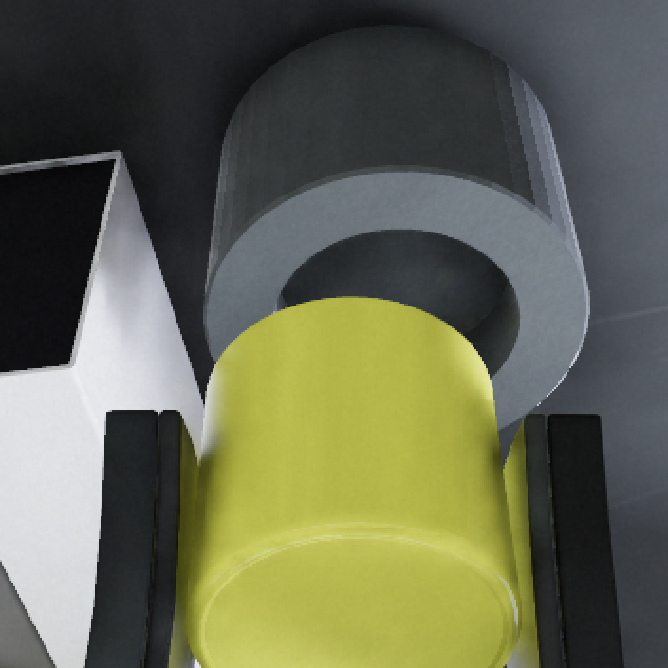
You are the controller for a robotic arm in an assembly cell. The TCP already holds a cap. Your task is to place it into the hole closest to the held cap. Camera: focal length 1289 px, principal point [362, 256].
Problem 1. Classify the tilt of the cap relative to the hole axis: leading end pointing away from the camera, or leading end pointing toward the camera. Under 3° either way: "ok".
ok

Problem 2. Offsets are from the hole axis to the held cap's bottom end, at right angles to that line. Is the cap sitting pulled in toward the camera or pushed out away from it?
Pulled in toward the camera, 13 mm.

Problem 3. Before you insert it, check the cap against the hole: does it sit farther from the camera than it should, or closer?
Closer

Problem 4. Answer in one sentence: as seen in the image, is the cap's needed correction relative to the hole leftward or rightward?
Its needed correction is rightward.

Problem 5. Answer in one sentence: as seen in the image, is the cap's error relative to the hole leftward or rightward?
Its error is leftward.
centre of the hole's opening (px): [396, 326]
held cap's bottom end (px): [349, 405]
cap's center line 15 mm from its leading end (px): [351, 515]
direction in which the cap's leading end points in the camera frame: [-0.02, -0.61, 0.79]
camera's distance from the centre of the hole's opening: 16.5 cm
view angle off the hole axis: 42°
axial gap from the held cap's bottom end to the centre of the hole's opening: 26 mm
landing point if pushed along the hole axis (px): [347, 251]
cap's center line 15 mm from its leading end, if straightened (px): [351, 517]
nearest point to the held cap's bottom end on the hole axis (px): [405, 482]
